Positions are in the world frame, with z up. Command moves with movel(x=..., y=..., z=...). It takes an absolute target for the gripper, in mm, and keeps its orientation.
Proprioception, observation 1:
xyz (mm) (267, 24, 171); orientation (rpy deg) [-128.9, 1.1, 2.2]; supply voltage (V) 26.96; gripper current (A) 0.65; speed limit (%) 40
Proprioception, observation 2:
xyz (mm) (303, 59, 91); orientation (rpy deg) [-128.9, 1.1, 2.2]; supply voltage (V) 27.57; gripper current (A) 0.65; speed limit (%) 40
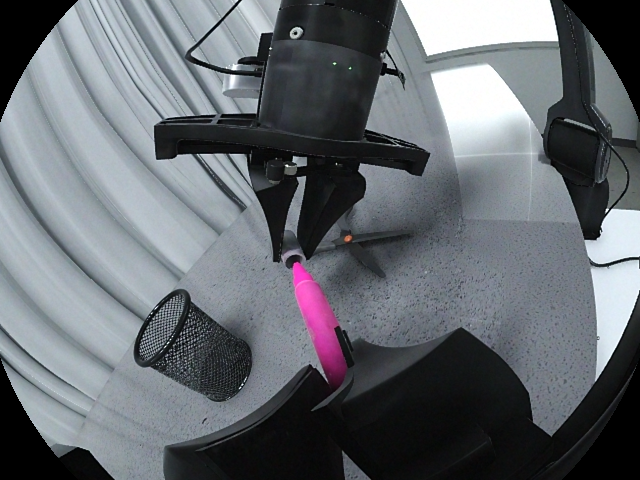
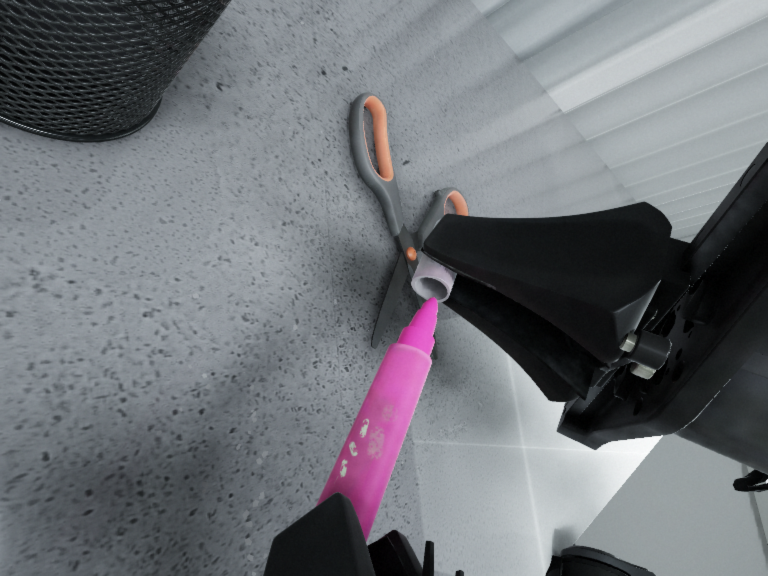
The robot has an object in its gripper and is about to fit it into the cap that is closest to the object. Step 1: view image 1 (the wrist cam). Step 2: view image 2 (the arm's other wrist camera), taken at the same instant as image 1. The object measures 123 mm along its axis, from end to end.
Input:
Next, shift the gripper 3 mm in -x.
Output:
movel(x=300, y=59, z=91)
